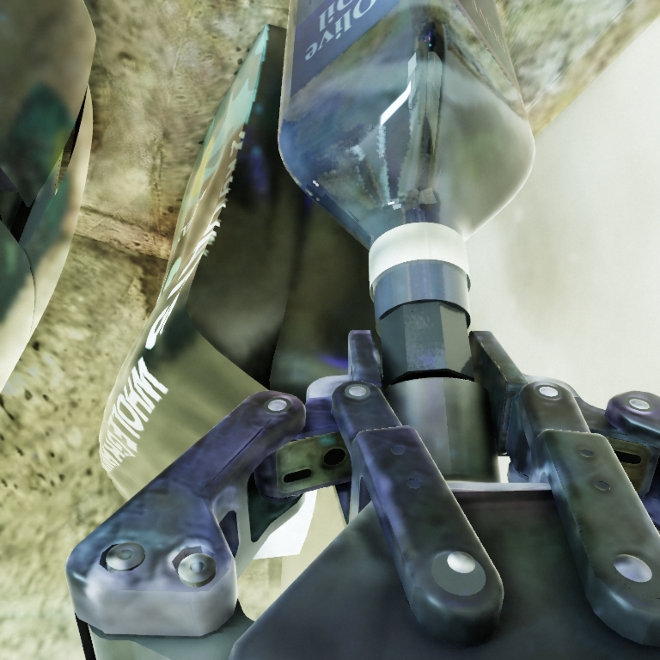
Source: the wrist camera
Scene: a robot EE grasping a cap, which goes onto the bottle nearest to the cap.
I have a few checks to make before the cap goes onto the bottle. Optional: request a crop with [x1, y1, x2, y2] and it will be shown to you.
[340, 310, 540, 510]
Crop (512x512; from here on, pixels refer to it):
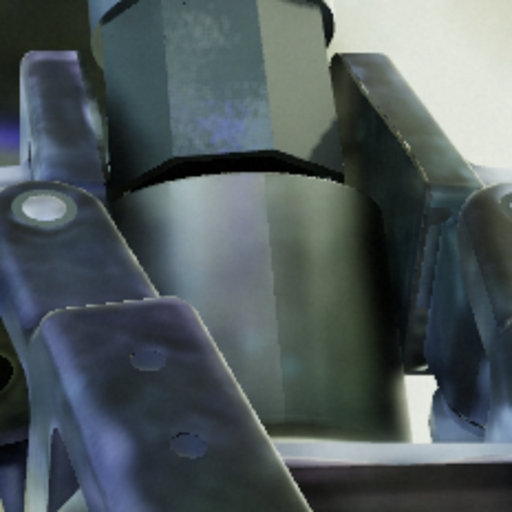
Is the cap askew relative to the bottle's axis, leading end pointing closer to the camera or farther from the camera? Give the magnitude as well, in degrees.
3 degrees closer
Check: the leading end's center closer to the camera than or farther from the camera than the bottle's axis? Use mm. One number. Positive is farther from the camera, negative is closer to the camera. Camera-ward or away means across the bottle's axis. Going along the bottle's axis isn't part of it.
0.3
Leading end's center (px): (232, 227)
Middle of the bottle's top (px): (227, 202)
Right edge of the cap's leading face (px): (383, 218)
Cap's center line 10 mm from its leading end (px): (239, 316)
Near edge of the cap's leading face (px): (226, 171)
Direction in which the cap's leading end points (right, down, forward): [0.01, -0.89, 0.46]
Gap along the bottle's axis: 2.9 mm
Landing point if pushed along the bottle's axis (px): (229, 204)
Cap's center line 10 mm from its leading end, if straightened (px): (240, 314)
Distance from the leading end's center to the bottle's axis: 0.4 mm
